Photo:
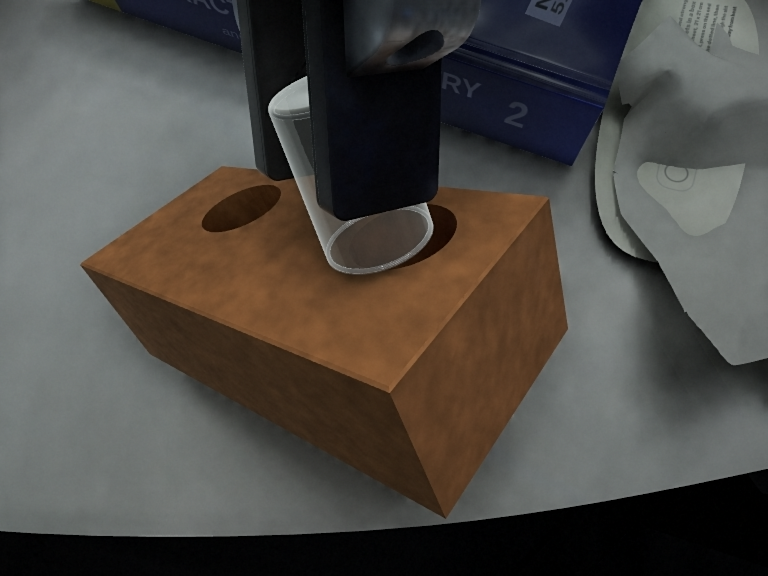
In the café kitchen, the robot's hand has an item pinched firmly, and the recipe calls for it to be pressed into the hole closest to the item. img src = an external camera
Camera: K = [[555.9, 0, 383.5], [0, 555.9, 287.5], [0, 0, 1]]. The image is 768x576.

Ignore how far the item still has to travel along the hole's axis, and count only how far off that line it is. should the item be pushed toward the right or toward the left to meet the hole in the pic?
toward the right

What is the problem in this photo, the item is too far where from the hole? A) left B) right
A

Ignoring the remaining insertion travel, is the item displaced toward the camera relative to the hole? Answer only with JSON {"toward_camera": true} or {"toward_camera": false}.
{"toward_camera": true}

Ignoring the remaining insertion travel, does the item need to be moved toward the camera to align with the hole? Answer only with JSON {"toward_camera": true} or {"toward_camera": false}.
{"toward_camera": false}

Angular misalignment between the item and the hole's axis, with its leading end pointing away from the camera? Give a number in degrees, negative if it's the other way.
1
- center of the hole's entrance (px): x=401, y=234
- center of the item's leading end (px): x=379, y=239
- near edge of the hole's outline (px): x=413, y=264
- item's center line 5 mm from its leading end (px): x=372, y=220
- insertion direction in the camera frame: [0.30, 0.76, 0.58]
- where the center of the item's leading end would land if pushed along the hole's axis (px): x=382, y=247
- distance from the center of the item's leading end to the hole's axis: 5 mm
